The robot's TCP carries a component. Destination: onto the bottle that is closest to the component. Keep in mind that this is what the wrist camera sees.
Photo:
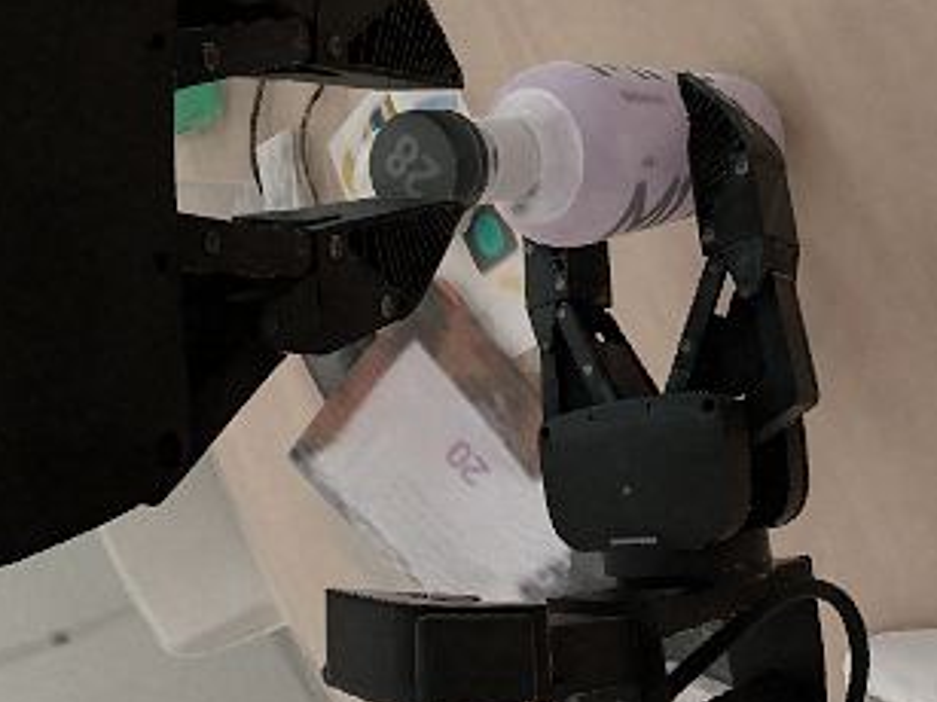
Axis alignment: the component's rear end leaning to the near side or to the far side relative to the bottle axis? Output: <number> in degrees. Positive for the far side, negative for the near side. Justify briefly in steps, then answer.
If it were straight, the component would be seen about 48° from end-on
It's seen about 32° from end-on
Its rear end leans 48 - 32 = 16° to the near side, so its leading end points to the far side
So: -16
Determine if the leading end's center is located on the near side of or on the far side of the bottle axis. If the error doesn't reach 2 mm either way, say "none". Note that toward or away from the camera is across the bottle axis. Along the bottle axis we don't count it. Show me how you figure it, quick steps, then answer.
Leading end at [443, 163], bottle at [472, 161]
Gap along the axis ≈ 11.0 mm
Pushed straight on, it lands at [471, 161]
Its miss has a component of 1.4 px to the far side
Scale that way ≈ 2.34 px/mm
Offset = 1.4 / 2.34 = 0.6 mm
So: none
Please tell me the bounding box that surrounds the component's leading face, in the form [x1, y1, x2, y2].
[400, 109, 491, 218]
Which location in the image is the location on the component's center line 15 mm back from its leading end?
[414, 166]
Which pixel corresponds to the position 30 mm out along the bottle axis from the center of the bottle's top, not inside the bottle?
[392, 168]
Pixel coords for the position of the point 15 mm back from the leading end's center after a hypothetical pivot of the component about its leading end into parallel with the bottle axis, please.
[402, 167]
